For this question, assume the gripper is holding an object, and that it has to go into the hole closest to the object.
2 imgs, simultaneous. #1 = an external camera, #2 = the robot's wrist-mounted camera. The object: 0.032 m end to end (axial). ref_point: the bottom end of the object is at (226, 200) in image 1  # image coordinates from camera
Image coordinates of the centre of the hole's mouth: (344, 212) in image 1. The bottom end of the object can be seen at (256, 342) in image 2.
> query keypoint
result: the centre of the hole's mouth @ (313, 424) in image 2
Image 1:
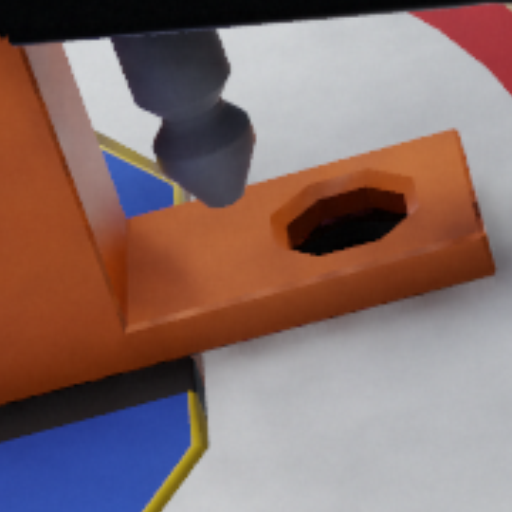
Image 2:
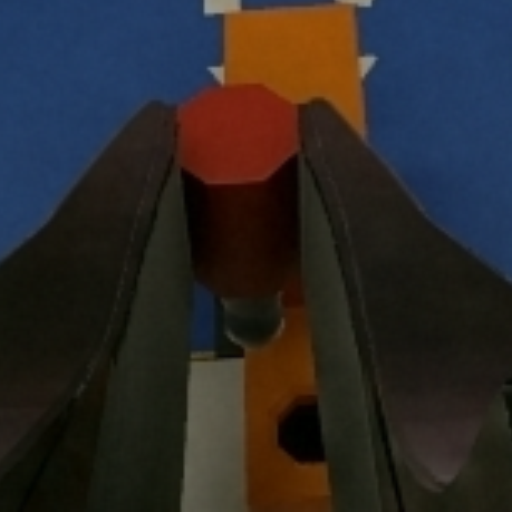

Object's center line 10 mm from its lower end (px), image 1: (172, 57)
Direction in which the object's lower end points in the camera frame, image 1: [0.36, 0.85, 0.39]
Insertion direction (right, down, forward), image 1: [0.34, 0.86, 0.38]
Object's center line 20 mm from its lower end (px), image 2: (243, 214)
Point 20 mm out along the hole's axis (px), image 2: (305, 306)
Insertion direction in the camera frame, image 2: [0.03, 0.78, 0.63]
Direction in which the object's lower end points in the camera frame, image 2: [0.04, 0.79, 0.61]
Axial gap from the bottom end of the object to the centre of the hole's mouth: 6 mm
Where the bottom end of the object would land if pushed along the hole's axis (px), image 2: (259, 375)
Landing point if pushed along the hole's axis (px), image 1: (253, 280)
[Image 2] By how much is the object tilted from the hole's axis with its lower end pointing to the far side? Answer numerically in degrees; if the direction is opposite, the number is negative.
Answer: -1.3
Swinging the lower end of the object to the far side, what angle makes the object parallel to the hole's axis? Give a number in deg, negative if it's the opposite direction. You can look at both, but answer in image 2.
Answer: 1.3
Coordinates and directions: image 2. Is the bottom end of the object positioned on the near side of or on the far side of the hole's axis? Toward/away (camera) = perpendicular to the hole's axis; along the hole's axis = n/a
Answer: Far side
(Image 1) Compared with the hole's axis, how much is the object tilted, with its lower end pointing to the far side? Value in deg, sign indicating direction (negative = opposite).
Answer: 0.2
